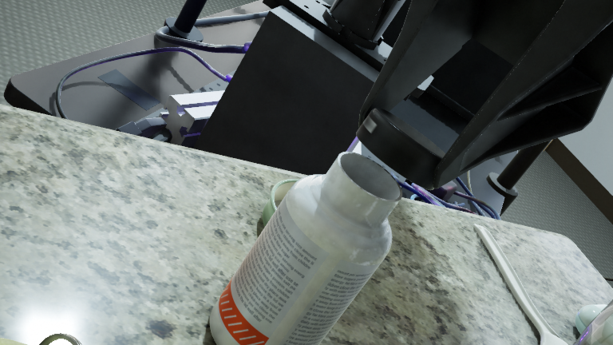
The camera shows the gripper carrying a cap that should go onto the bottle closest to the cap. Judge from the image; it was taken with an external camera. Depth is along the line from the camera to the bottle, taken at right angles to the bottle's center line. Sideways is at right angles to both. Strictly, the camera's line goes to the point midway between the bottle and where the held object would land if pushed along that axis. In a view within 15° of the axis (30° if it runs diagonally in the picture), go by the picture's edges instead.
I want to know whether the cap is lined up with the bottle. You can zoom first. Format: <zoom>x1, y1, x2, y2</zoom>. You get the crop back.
<zoom>310, 110, 460, 260</zoom>
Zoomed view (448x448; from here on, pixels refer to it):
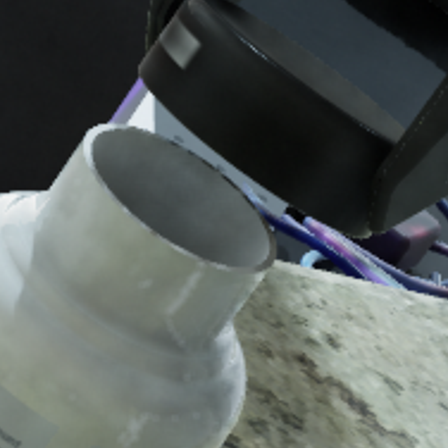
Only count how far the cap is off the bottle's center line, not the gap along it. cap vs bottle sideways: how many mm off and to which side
4.6 mm, right
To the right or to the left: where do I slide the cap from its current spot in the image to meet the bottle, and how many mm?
To the left, 4.6 mm
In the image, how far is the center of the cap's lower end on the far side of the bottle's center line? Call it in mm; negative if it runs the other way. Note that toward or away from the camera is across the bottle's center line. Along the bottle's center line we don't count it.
8.8
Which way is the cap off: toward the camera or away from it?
Away from the camera, 8.8 mm.
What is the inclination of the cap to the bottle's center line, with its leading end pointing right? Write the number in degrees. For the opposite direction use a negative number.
-1
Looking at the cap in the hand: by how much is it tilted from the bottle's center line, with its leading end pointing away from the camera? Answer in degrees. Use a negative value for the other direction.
-13
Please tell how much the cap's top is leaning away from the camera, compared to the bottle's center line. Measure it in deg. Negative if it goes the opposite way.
13
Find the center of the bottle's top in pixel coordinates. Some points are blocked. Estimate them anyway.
(181, 196)
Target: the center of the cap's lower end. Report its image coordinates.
(252, 152)
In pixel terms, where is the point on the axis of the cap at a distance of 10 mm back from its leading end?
(294, 95)
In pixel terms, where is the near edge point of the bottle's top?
(152, 235)
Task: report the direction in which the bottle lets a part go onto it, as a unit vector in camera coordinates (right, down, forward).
[-0.49, 0.75, 0.44]
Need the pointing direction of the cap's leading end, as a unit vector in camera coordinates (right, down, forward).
[-0.57, 0.79, 0.23]
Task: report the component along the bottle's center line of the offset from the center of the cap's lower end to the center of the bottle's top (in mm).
8.0 mm
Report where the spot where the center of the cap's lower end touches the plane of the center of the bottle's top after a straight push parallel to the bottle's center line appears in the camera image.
(222, 195)
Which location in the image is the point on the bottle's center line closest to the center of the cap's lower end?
(211, 153)
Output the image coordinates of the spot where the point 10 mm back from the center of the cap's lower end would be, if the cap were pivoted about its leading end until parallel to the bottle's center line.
(291, 98)
